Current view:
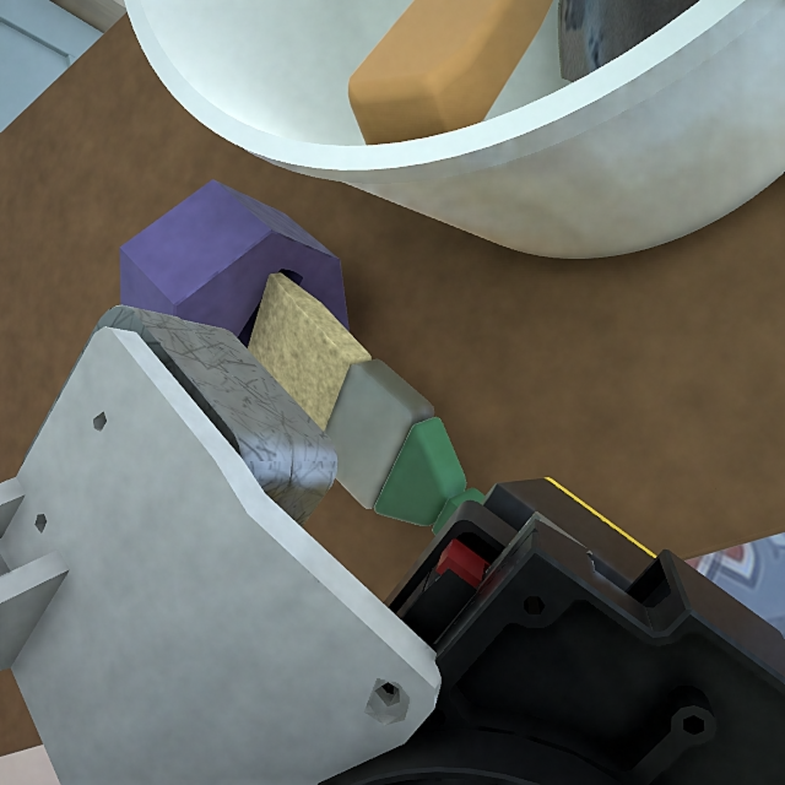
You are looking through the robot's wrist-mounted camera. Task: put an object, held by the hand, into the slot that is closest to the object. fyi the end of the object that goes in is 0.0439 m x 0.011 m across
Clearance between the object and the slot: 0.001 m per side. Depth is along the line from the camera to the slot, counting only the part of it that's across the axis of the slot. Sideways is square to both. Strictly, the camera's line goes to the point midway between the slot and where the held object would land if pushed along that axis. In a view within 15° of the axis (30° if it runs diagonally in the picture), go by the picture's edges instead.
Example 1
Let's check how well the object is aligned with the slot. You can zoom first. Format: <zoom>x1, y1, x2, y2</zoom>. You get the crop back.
<zoom>180, 220, 510, 550</zoom>
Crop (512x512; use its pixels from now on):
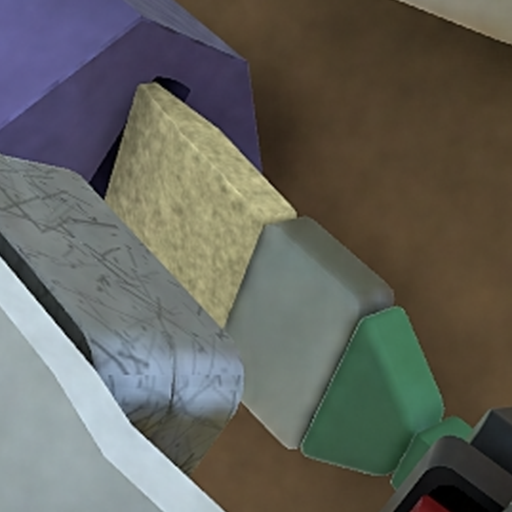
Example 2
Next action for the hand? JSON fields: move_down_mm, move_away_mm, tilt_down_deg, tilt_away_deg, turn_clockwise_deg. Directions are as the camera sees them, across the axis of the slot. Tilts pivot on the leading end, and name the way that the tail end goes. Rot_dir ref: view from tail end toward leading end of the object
{"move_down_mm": 0.0, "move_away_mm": 0.6, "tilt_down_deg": 1, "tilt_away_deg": 0, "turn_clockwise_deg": 20}
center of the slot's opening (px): (121, 166)
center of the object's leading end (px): (122, 166)
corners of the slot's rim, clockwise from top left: (156, 73), (193, 87), (90, 250), (50, 244)
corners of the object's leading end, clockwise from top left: (137, 81), (157, 79), (108, 242), (89, 246)
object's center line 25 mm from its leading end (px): (190, 231)
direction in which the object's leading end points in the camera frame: [-0.67, -0.59, 0.45]
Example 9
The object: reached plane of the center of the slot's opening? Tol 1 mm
yes
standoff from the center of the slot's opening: 0.5 mm
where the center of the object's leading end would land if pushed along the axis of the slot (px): (120, 165)
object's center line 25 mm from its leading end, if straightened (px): (189, 232)
